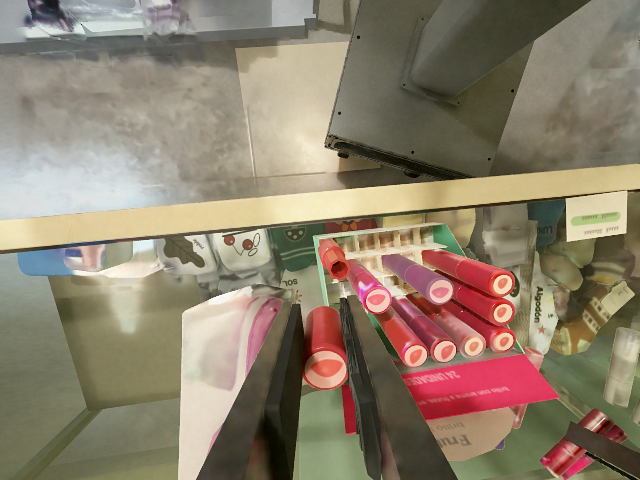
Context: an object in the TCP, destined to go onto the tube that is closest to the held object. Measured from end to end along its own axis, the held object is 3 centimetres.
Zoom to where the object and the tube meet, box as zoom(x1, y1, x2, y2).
zoom(230, 230, 410, 410)
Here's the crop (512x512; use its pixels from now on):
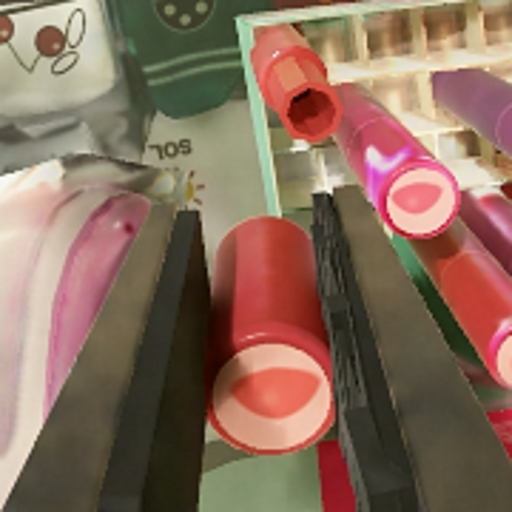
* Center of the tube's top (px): (311, 112)
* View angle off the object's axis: 29.3°
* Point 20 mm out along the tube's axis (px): (330, 145)
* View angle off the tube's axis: 18.5°
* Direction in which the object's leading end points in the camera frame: [0.00, -0.16, 0.99]
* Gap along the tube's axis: 26 mm
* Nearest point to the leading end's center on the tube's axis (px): (338, 158)
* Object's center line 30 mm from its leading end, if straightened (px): (289, 393)
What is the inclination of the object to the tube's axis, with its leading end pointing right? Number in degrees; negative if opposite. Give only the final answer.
4.1
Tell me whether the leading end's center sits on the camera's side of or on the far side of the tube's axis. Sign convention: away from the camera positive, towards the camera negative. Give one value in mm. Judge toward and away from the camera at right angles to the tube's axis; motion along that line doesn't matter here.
13
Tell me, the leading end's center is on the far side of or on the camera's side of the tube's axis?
Far side
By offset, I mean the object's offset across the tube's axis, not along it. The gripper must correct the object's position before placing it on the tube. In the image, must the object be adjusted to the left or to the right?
To the right
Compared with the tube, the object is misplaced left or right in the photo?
Left
